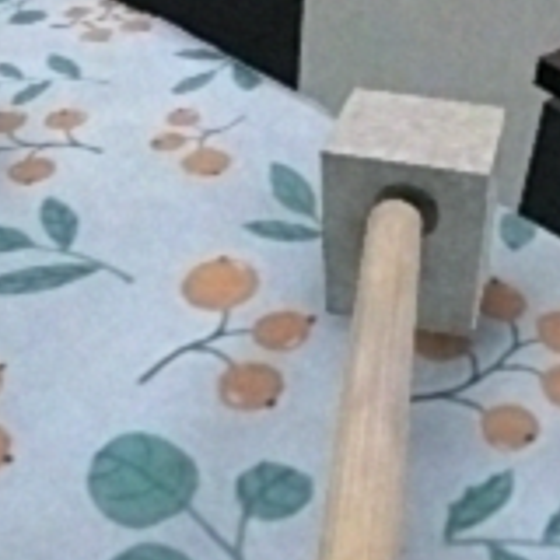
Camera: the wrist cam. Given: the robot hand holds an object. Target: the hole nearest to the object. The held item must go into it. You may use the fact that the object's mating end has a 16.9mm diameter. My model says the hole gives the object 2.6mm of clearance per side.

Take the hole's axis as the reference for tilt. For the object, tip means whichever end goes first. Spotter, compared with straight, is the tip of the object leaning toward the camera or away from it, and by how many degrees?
Away from the camera, 6°

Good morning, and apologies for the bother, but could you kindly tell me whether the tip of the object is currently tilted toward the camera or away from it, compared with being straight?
Away

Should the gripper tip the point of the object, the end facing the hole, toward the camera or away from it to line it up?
Toward the camera

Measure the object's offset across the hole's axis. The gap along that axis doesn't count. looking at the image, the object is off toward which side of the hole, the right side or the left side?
the left side

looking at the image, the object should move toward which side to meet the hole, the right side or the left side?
the right side

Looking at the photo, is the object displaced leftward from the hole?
Yes

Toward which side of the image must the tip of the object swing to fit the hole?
Right
